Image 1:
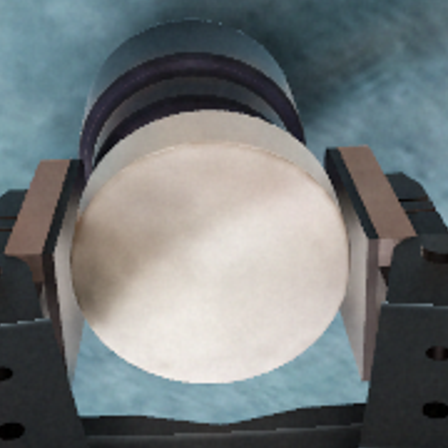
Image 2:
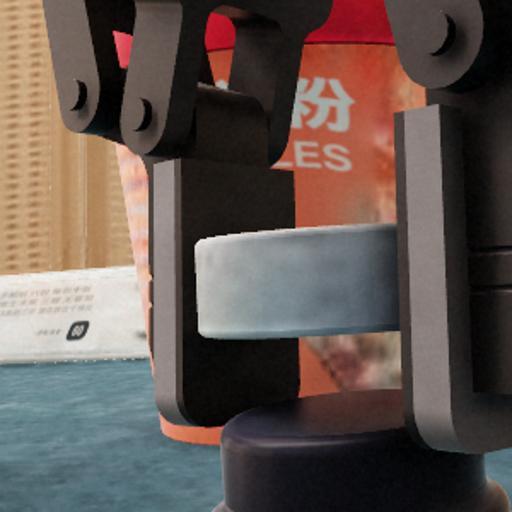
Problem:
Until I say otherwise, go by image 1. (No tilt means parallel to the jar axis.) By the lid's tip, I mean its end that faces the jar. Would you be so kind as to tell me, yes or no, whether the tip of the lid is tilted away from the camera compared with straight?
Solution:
Yes
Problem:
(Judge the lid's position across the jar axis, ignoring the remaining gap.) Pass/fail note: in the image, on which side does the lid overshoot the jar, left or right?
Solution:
Right
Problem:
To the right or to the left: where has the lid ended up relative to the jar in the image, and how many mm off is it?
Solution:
To the right, 1.5 mm
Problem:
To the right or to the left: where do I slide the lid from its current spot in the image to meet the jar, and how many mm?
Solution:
To the left, 1.5 mm
